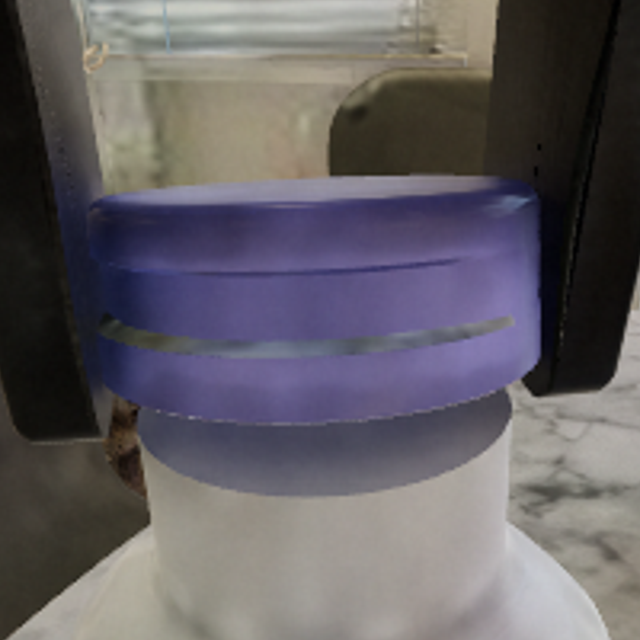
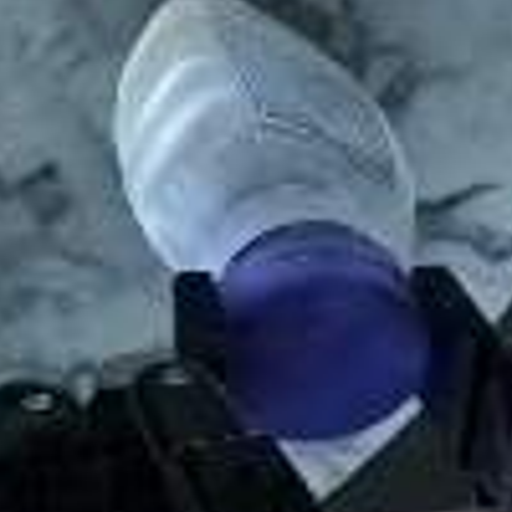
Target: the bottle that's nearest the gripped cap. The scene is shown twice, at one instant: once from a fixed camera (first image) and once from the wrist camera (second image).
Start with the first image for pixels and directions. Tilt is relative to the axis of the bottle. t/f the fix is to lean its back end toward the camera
true

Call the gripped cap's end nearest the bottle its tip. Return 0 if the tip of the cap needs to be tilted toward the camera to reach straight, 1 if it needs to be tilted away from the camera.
1
